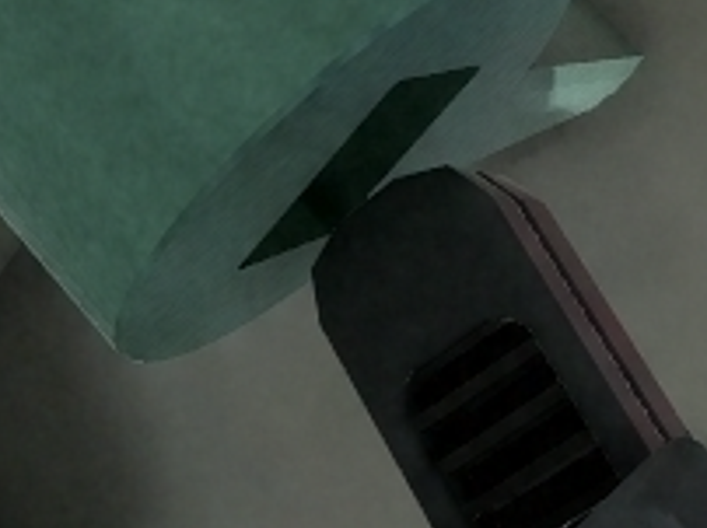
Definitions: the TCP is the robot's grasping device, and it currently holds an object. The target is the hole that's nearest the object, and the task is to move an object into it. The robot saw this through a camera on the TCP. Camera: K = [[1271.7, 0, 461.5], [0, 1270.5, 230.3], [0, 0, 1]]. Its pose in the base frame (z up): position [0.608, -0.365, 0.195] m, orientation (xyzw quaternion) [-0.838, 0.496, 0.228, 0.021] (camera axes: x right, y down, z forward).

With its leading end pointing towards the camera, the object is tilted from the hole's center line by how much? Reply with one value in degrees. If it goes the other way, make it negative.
-7.2
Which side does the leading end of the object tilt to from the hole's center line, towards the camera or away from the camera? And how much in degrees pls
away, 7.2°
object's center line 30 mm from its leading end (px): (561, 475)
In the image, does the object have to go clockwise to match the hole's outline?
No.
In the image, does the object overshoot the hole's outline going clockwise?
Yes.
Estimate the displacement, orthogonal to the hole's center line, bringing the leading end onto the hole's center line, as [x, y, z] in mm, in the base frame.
[0.0, 0.0, 0.3]
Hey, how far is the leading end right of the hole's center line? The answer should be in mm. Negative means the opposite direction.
0
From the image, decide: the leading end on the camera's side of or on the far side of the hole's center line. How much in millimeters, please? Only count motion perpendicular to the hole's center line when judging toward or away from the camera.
0 mm
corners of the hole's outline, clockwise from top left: (396, 80), (485, 63), (336, 232), (233, 272)
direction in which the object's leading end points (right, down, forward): [-0.50, -0.83, 0.27]
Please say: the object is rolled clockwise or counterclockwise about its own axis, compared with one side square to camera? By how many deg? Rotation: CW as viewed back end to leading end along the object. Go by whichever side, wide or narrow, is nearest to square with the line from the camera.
counterclockwise, 22.0°
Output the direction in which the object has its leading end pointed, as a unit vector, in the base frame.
[0.40, 0.90, -0.20]
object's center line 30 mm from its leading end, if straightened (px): (613, 436)
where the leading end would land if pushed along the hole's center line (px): (364, 164)
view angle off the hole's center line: 76.4°
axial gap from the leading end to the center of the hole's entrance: 5 mm
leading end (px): (400, 203)
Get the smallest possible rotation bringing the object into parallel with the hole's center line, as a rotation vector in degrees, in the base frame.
[11, -3, 7]
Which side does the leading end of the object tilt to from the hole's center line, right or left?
right
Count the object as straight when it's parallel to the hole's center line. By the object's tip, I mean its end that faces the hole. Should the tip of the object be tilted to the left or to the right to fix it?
The tip should be tilted to the left.
